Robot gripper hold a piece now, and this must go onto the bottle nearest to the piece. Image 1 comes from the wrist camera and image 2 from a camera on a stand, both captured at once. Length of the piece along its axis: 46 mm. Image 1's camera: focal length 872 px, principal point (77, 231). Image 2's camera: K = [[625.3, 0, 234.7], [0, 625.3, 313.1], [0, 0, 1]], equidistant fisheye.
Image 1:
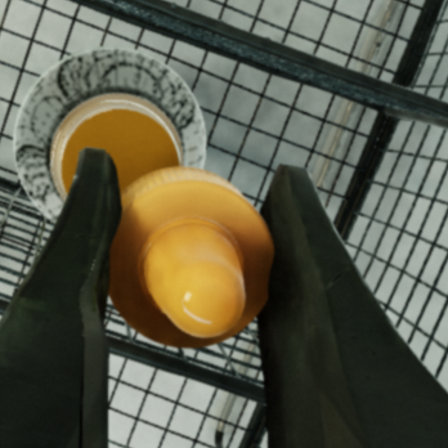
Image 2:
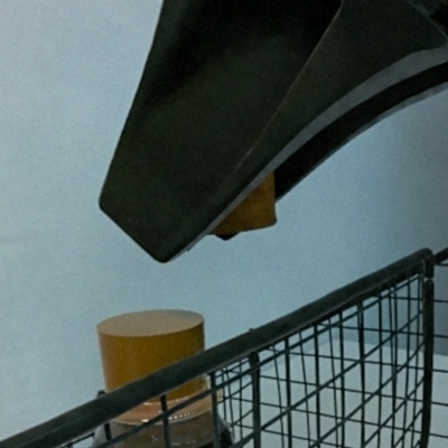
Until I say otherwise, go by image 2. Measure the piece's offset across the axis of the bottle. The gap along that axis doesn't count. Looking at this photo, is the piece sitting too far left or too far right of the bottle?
It's sitting too far right.
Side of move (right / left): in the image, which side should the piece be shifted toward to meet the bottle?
Left
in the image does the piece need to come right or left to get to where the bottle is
left
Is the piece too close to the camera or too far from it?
Too far
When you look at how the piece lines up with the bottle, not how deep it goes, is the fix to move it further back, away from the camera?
No
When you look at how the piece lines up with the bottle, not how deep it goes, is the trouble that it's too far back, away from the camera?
Yes
